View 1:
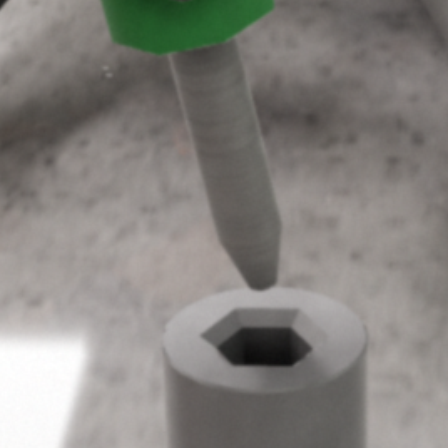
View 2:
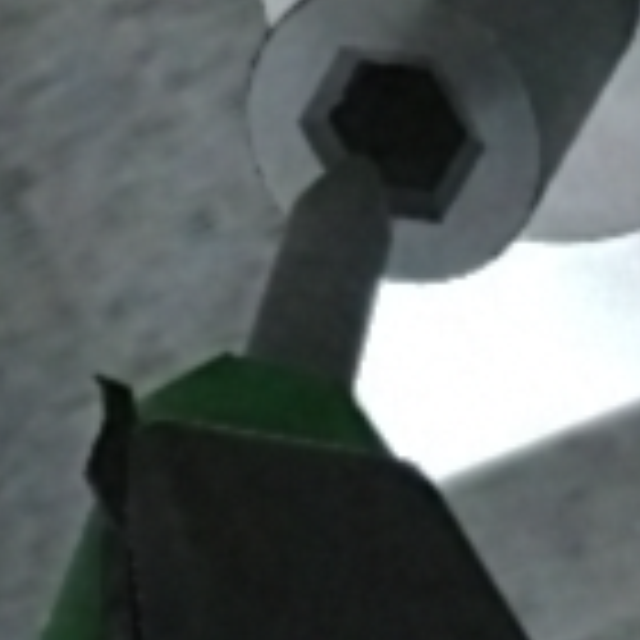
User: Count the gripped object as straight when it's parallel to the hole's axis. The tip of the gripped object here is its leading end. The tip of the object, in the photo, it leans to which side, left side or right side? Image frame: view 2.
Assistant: left
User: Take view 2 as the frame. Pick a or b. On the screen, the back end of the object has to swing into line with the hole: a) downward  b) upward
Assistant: b
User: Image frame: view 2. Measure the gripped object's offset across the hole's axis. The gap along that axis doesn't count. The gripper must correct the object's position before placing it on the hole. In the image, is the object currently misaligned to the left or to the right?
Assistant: To the left
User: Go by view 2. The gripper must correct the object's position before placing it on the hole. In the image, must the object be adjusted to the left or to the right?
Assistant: To the right
